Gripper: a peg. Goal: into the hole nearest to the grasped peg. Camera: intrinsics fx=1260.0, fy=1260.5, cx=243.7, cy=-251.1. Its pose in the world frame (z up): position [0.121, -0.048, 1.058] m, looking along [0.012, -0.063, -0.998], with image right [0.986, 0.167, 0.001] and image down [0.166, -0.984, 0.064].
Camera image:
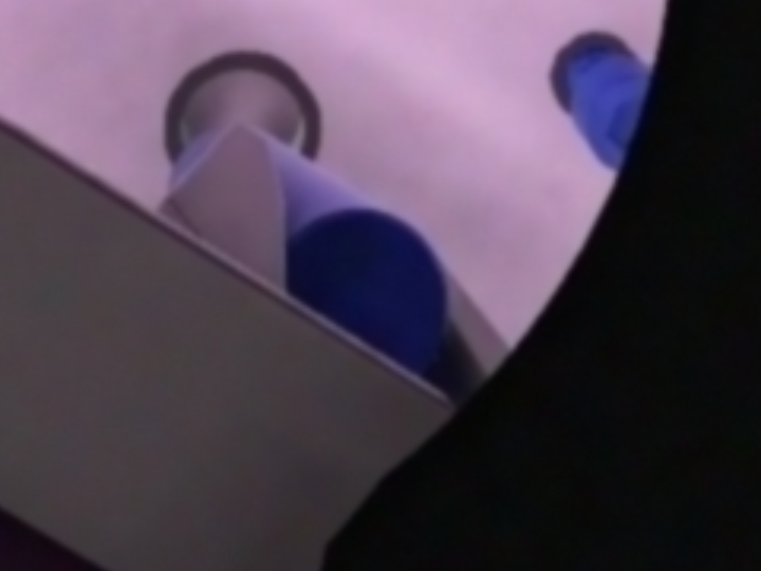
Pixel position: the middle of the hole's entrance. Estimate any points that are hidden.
(242, 131)

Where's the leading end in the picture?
(232, 193)

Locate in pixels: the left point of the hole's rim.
(180, 130)

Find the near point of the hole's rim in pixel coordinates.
(243, 69)

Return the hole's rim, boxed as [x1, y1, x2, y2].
[180, 70, 304, 191]

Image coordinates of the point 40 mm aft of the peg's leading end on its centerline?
(323, 280)

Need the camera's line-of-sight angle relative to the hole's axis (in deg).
20.5°

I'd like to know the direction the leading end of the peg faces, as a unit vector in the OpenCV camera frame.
[-0.21, 0.15, 0.97]

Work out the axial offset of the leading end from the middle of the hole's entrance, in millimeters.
23.4 mm

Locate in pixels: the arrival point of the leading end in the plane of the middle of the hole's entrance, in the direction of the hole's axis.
(234, 122)

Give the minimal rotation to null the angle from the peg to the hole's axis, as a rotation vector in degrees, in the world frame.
[14, -10, 0]

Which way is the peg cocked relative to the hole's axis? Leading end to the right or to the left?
left

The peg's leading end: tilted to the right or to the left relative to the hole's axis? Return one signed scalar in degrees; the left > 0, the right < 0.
11.9

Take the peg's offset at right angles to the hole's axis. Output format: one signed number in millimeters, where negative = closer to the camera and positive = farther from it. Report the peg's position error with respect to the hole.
-1.1

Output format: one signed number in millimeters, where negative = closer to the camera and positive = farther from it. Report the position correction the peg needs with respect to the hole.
1.1

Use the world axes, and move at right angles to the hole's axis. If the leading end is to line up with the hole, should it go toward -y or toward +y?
-y

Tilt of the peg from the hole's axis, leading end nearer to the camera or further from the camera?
further

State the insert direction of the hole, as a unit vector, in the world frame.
[0.00, 0.00, -1.00]

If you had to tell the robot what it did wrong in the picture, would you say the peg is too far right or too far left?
I'd say it's too far left.

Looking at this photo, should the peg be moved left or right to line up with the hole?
It should be moved right.
